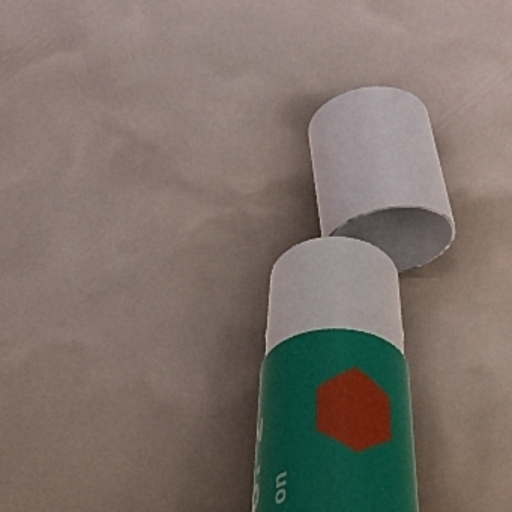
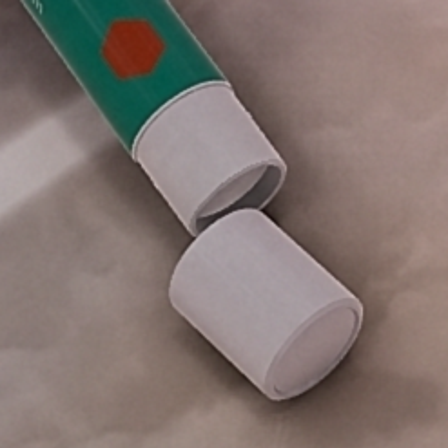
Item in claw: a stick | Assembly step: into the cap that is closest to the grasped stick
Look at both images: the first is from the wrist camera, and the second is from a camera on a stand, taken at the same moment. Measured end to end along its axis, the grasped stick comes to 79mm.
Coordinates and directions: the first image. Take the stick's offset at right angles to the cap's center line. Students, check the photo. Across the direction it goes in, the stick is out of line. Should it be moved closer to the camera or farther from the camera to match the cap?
Farther

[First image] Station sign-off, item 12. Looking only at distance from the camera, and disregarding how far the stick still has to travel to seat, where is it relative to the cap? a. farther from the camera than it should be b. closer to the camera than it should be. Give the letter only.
b

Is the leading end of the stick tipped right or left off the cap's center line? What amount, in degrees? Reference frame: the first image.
Right, 6 degrees

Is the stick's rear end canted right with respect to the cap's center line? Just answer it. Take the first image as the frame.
No

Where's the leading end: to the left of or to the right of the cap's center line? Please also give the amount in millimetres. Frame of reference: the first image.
Left, 8.7 mm

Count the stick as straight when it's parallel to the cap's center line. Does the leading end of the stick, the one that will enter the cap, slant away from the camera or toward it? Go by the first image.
away
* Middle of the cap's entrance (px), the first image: (389, 242)
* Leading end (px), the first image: (334, 278)
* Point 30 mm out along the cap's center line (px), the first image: (426, 441)
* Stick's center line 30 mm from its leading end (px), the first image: (335, 473)
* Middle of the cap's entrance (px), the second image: (219, 261)
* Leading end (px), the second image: (239, 201)
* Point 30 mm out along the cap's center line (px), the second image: (100, 151)
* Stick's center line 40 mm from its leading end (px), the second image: (103, 15)
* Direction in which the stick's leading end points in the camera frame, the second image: [0.53, 0.80, -0.28]
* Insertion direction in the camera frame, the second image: [0.61, 0.66, -0.44]
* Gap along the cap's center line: 5.7 mm
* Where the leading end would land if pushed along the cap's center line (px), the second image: (263, 222)
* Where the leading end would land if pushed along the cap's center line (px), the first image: (329, 243)

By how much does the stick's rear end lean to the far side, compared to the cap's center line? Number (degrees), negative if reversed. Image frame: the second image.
-8

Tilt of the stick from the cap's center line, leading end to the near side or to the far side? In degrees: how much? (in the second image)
Far side, 8 degrees

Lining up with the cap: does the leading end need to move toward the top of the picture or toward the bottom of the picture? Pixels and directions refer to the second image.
Down
